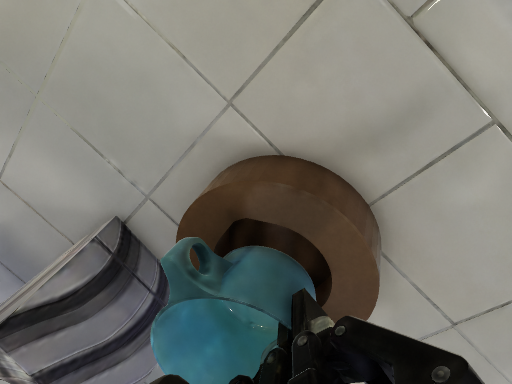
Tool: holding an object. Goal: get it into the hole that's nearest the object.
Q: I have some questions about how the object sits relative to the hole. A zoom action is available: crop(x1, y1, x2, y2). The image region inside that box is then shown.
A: crop(190, 134, 440, 384)
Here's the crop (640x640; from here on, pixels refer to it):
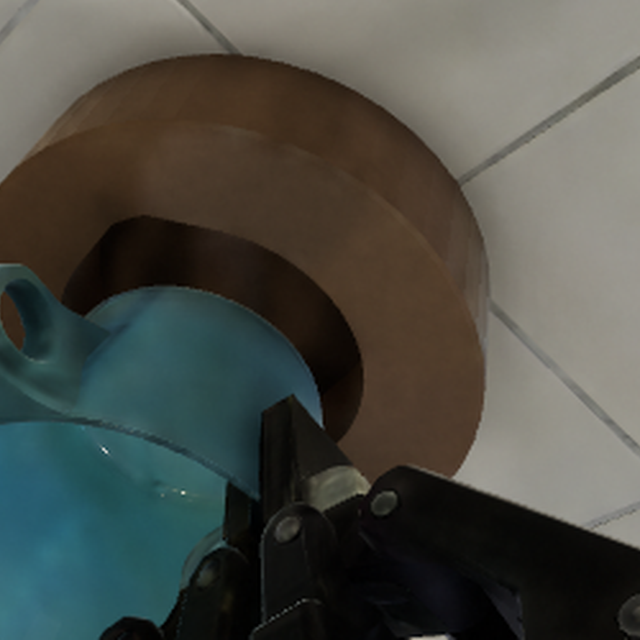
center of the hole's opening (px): (204, 359)
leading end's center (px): (193, 387)
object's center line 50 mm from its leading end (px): (131, 538)
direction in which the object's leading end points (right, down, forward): [0.29, -0.46, 0.84]
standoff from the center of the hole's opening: 3.0 mm
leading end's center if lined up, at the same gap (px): (201, 366)
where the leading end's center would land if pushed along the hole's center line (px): (196, 379)
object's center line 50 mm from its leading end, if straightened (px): (129, 539)
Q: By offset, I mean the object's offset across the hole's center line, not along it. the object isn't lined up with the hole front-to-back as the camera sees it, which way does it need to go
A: forward, toward the camera
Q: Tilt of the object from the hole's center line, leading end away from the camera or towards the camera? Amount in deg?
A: away, 1°
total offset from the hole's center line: 8.0 mm
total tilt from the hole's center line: 1°
